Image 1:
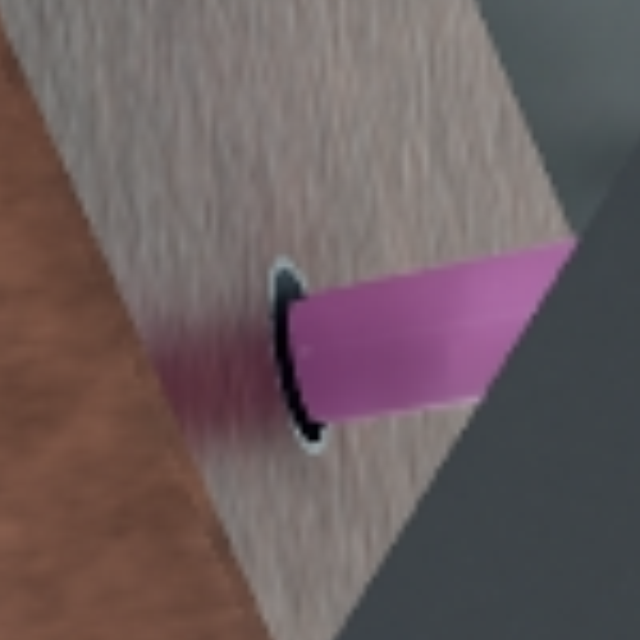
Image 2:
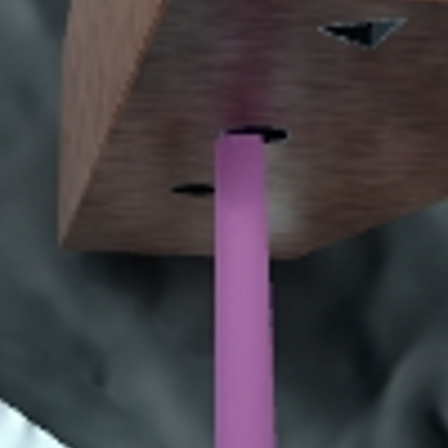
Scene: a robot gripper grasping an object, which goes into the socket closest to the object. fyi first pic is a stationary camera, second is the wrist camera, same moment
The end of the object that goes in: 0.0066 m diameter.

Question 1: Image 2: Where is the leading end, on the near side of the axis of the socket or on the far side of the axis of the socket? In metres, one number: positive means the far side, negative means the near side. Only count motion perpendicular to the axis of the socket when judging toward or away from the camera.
-0.0022

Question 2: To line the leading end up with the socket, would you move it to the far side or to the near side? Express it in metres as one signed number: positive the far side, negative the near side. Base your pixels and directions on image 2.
+0.0022

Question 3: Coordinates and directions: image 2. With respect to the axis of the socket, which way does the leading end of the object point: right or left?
left

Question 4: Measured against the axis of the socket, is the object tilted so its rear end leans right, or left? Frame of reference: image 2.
right

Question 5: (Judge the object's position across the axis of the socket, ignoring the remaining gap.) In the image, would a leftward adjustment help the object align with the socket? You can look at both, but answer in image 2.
No
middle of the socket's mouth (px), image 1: [299, 355]
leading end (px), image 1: [302, 361]
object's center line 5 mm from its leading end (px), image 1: [424, 340]
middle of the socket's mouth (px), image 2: [254, 135]
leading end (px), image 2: [239, 138]
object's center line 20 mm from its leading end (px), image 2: [242, 322]
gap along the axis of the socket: 0.0008 m
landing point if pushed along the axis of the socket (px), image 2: [239, 130]
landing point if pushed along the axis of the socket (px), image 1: [282, 365]

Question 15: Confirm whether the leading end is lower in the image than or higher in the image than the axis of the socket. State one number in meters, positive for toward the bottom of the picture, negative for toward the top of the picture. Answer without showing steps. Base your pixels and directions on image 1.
+0.0003
